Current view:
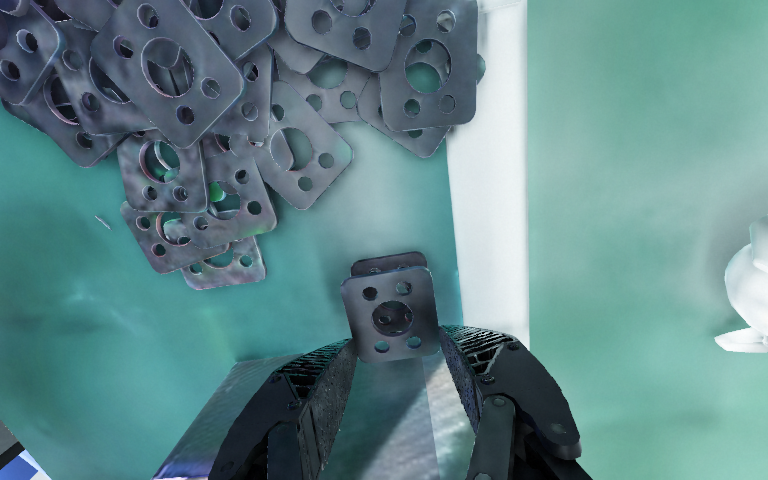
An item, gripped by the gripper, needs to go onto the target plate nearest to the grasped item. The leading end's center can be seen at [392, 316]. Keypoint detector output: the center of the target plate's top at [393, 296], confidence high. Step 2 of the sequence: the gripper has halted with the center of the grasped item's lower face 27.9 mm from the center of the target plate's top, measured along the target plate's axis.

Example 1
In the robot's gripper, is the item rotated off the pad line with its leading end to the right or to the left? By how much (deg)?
Hard to tell from this view: probably between 25.0° left and 21.0° right. I'd look again from closer, or from another side.
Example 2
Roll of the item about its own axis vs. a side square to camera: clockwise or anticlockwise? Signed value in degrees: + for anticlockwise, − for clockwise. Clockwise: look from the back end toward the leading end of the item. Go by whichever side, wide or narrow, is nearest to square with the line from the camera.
+8.6
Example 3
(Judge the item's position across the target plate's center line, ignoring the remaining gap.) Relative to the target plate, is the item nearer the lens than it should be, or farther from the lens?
Nearer
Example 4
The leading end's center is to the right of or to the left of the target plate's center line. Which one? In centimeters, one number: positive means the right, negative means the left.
-0.11
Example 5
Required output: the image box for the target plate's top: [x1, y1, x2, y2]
[347, 250, 436, 336]
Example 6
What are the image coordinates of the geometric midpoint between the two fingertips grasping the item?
[397, 337]
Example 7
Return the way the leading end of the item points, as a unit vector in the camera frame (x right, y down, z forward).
[0.02, -0.31, 0.95]
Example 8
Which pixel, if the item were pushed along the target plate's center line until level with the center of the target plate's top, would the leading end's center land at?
[392, 292]
